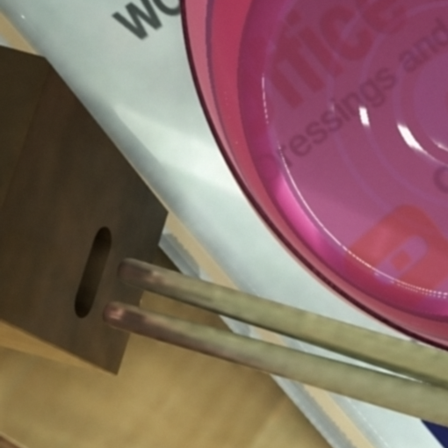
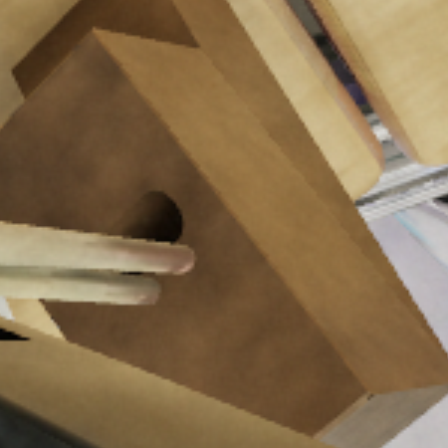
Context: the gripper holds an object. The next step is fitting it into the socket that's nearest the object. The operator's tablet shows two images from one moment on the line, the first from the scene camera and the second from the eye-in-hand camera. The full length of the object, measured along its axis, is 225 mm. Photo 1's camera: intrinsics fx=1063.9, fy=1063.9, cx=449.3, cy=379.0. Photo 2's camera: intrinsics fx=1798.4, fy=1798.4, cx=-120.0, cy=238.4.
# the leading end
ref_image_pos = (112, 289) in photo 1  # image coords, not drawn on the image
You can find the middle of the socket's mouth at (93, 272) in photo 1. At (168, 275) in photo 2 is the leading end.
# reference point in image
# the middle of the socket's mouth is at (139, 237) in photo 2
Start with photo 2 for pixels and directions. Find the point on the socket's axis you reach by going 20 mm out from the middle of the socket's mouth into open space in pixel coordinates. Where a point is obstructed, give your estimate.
(64, 236)
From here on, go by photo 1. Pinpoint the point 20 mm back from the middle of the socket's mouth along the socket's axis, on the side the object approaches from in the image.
(215, 305)
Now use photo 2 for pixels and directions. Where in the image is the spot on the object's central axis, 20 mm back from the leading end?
(89, 268)
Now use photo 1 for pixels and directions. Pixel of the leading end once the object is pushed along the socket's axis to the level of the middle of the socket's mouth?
(68, 277)
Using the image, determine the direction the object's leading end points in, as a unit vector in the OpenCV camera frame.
[-0.96, -0.28, -0.05]
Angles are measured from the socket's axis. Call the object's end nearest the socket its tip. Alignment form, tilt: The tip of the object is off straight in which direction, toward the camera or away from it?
The tip is off straight by 3.0° toward the camera.
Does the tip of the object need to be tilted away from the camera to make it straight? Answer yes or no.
yes
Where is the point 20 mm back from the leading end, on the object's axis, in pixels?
(241, 328)
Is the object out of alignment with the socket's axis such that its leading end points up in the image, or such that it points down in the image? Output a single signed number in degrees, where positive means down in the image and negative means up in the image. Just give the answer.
-1.5
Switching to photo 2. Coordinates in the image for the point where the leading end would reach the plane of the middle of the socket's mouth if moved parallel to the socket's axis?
(192, 275)
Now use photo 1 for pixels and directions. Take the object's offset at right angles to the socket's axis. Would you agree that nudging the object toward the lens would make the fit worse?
Yes
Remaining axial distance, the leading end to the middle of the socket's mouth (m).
0.0069 m
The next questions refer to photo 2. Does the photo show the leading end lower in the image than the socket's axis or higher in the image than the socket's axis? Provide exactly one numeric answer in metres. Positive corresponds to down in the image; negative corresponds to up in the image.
0.0053
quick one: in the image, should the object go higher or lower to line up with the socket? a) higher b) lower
a
